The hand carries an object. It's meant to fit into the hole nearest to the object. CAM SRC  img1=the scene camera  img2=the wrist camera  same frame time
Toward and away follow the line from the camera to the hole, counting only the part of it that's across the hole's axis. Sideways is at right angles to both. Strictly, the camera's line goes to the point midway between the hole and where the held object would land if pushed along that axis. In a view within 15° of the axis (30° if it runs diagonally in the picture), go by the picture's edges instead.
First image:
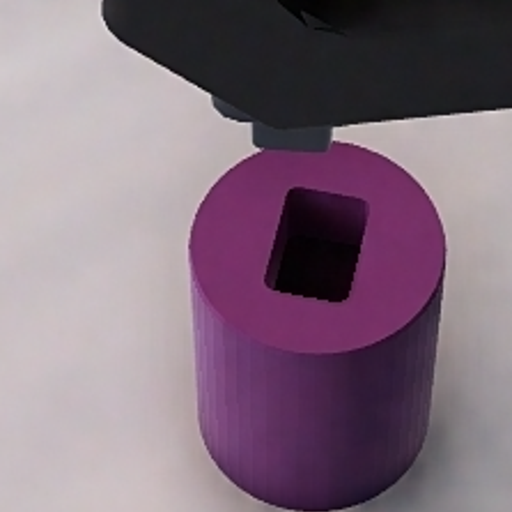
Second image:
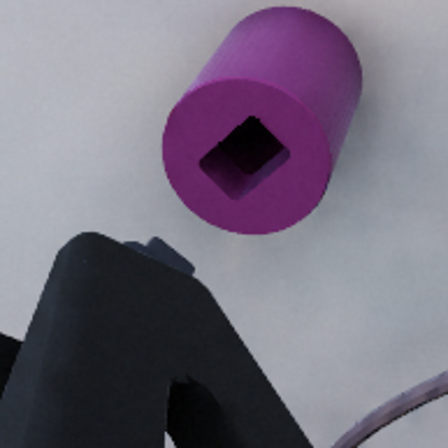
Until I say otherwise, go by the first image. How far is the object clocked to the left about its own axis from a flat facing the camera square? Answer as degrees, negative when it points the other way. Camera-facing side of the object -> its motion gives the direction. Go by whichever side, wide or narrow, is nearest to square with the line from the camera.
+5.3

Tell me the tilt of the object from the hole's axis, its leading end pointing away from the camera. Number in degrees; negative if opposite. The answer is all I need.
-0.8

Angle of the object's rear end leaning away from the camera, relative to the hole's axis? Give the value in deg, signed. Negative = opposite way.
+0.8

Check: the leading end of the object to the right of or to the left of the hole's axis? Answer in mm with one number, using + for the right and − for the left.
-1.8

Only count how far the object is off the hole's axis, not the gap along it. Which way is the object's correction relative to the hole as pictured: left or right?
Right

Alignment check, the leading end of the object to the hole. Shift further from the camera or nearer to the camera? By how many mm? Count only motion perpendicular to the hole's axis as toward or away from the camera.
3.8 mm further

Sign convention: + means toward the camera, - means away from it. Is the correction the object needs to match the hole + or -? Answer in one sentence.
The correction is -.

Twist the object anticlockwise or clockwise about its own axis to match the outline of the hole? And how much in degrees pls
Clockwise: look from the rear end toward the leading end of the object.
7.3 deg clockwise
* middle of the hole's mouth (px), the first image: (317, 243)
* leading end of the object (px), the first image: (296, 100)
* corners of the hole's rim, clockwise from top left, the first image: (288, 185), (372, 200), (346, 304), (261, 288)
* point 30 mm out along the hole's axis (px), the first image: (323, 2)
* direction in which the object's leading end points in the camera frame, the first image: [0.02, 0.55, 0.84]
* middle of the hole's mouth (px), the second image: (243, 159)
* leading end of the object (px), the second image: (152, 278)
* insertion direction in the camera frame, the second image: [0.33, -0.32, 0.89]
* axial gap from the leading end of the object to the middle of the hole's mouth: 24.0 mm
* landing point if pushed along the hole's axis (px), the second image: (214, 173)
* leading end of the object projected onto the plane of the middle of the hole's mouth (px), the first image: (294, 285)
